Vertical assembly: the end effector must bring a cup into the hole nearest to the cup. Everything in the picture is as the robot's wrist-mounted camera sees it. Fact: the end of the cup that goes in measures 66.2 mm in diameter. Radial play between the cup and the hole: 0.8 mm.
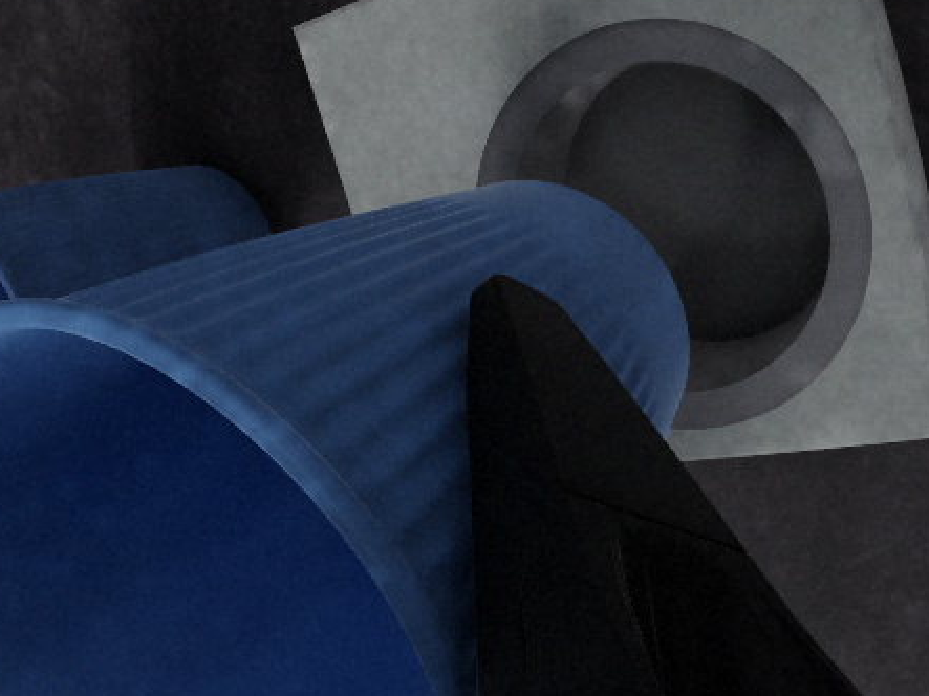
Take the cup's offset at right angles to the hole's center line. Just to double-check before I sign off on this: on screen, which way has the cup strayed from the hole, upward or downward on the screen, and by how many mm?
Downward, 15.5 mm
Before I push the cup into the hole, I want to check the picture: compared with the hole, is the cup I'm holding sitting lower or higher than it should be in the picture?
lower
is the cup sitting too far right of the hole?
no
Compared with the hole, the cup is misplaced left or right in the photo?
Left
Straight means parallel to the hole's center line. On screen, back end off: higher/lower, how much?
Lower, 2°
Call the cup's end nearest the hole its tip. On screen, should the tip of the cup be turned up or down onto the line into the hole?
down
